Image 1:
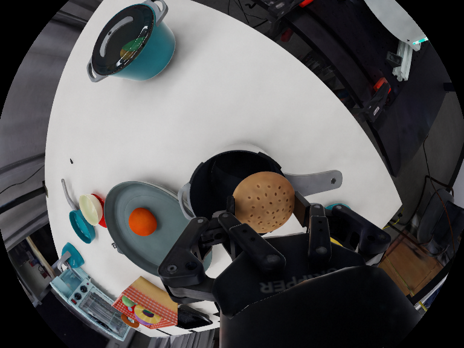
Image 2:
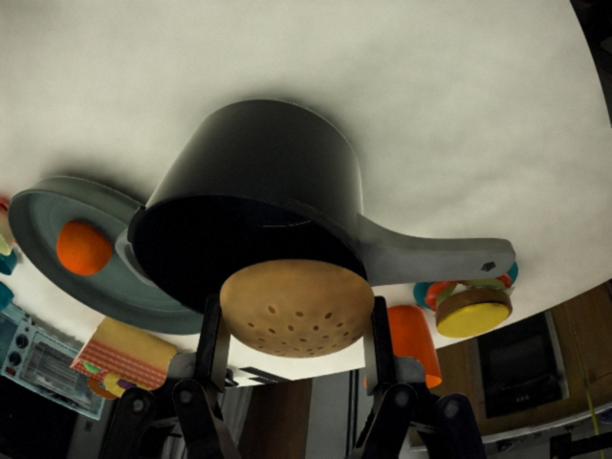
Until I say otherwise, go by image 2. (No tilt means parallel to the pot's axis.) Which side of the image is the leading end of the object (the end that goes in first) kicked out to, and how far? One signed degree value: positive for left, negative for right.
4°

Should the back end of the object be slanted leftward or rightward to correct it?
It should be slanted leftward.

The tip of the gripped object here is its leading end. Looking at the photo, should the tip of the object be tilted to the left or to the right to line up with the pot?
To the right.

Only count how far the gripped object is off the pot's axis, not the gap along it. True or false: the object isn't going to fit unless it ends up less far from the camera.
False

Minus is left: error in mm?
25.1 mm

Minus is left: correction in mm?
-25.1 mm
